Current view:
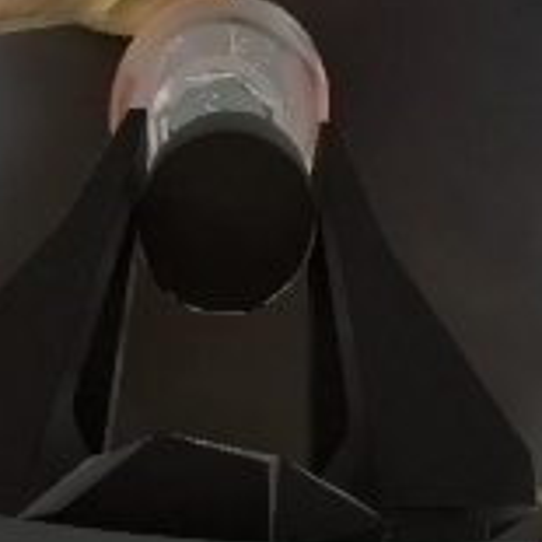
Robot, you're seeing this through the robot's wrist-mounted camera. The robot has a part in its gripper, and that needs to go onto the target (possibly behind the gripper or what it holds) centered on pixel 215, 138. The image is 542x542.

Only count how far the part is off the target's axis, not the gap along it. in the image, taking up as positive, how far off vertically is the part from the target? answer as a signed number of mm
-6.9 mm
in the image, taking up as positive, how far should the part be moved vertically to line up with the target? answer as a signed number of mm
+6.9 mm
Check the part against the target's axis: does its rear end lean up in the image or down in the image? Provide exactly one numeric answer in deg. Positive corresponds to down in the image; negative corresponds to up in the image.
+5
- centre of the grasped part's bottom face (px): (227, 199)
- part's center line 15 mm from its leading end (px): (226, 226)
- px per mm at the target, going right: 4.7
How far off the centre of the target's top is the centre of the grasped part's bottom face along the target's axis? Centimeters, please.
Can't tell exactly when looking along the axis: roughly 1.60 to 3.50 cm. A side view would help.
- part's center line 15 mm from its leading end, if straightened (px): (226, 218)
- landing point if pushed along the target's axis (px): (227, 169)
